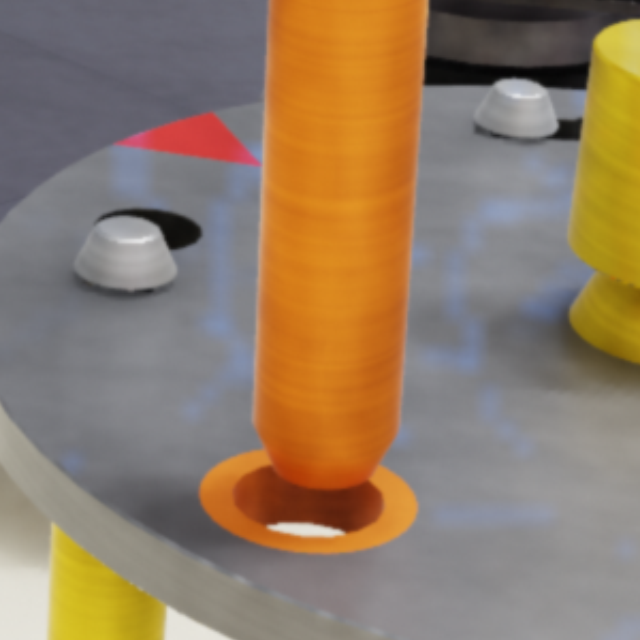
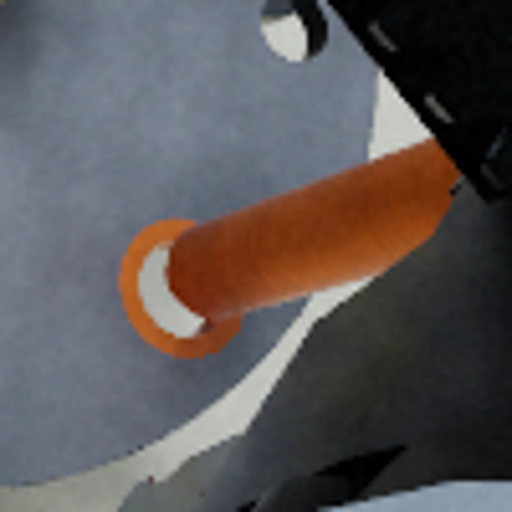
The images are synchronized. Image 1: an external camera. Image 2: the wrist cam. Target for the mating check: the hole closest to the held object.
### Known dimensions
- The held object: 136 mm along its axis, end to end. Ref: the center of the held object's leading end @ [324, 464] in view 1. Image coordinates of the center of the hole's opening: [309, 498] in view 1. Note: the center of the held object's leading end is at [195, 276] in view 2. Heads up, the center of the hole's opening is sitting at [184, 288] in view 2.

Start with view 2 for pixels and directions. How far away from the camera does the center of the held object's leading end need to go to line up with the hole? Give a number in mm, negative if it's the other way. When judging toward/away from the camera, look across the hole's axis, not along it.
-0.4

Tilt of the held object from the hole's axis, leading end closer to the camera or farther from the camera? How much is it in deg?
Farther, 1 deg

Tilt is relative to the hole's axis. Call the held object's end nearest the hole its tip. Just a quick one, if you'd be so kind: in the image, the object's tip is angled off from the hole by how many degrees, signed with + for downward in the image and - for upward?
-2°
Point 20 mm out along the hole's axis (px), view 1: [329, 278]
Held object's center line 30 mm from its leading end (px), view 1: [342, 121]
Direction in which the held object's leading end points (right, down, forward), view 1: [-0.09, 0.89, 0.46]
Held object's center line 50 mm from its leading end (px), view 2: [412, 206]
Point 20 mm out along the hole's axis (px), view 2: [259, 259]
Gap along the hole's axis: 3.2 mm
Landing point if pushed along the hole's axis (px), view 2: [184, 280]
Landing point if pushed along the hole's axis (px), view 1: [320, 499]
